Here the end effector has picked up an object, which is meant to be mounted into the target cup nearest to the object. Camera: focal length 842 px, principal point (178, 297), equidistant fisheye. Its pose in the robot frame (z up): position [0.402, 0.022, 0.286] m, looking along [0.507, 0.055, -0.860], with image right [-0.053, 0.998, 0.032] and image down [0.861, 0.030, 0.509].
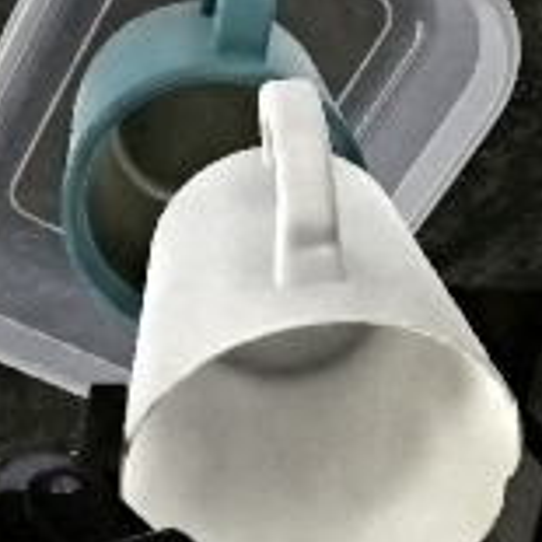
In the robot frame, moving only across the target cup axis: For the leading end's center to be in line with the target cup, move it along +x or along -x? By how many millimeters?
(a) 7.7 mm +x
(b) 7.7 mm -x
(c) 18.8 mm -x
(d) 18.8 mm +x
b
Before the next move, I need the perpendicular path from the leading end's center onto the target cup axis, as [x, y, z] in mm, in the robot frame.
[-7.7, -15.3, 0.0]
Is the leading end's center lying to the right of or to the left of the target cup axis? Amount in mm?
12.4 mm right
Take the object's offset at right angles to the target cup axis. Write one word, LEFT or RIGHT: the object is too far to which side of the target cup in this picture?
RIGHT
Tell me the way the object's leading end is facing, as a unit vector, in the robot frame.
[0.00, 0.03, -1.00]
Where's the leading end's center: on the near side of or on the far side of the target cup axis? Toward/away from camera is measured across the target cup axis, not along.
far side
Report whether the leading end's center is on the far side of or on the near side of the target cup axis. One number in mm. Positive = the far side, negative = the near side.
11.9
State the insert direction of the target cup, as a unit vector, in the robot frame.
[0.00, 0.00, -1.00]
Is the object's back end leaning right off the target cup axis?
no
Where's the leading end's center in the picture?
(278, 264)
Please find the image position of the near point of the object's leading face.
(252, 147)
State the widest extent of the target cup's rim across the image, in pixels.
286
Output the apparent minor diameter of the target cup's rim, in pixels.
257
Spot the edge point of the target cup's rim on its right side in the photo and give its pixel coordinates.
(358, 184)
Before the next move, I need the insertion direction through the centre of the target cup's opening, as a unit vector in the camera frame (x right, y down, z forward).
[-0.03, -0.51, 0.86]
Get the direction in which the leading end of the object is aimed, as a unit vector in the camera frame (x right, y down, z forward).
[0.00, -0.51, 0.86]
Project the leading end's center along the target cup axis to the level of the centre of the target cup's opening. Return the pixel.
(273, 245)
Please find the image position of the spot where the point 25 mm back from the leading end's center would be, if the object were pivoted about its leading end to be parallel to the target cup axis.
(293, 316)
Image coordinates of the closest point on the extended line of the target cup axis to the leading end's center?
(220, 234)
